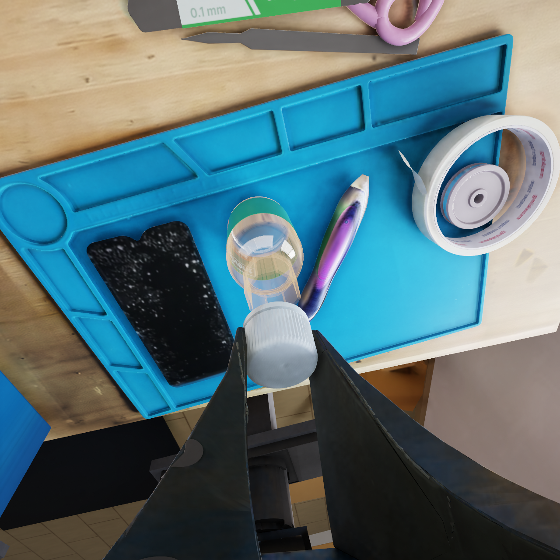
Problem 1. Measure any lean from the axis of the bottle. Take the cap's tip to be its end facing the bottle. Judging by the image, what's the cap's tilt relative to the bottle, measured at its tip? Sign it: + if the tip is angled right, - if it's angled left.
2°

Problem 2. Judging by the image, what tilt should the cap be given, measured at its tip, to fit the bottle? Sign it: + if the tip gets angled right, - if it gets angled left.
-2°

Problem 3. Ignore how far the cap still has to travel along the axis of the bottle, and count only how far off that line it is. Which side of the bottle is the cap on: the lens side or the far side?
the far side

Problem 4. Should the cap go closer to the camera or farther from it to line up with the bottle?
Closer

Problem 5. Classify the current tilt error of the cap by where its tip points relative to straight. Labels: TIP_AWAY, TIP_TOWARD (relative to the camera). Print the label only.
TIP_TOWARD

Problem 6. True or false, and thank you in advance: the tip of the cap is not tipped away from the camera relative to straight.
True
